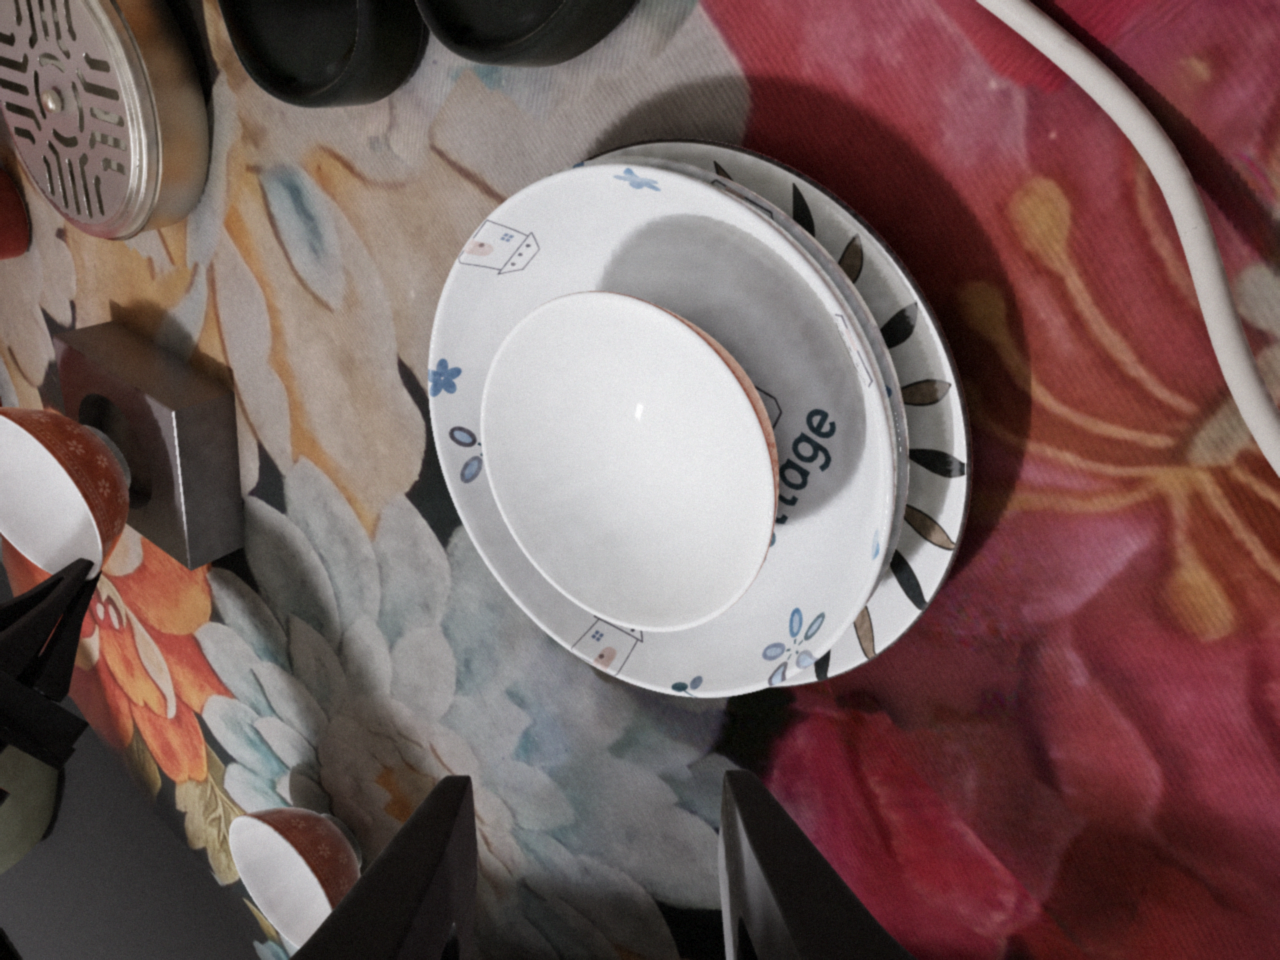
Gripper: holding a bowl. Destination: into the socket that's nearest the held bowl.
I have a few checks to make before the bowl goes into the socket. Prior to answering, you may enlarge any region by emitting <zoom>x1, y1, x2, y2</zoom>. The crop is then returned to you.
<zoom>0, 370, 260, 630</zoom>
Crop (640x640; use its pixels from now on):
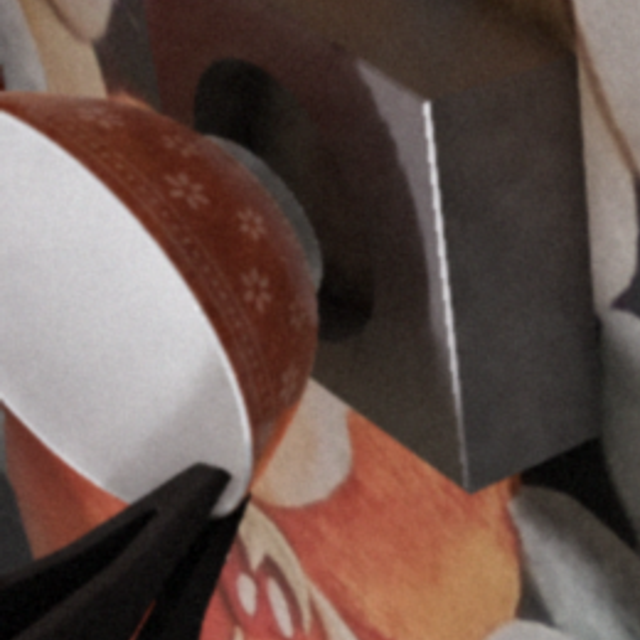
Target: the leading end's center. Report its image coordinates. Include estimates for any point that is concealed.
[252, 219]
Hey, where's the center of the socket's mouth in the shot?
[282, 203]
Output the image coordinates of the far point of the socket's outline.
[221, 224]
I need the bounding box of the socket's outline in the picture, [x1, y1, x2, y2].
[193, 58, 373, 344]
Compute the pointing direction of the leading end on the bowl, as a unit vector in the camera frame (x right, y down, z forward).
[0.44, -0.48, 0.76]
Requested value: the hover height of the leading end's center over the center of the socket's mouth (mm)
6.4 mm
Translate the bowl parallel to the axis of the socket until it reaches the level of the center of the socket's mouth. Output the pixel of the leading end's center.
[277, 210]
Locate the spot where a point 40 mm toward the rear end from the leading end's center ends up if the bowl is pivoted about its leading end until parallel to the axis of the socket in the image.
[81, 278]
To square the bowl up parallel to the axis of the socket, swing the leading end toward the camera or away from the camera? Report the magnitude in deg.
toward, 5°
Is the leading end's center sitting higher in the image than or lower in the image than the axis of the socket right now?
lower
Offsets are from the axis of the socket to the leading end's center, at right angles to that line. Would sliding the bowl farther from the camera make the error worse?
Yes
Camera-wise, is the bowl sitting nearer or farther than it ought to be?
farther
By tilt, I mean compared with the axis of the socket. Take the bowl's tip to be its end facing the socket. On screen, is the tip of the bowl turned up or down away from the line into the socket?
up
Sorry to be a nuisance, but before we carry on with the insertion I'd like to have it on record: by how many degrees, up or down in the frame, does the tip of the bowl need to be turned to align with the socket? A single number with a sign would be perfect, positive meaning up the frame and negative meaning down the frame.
-9°
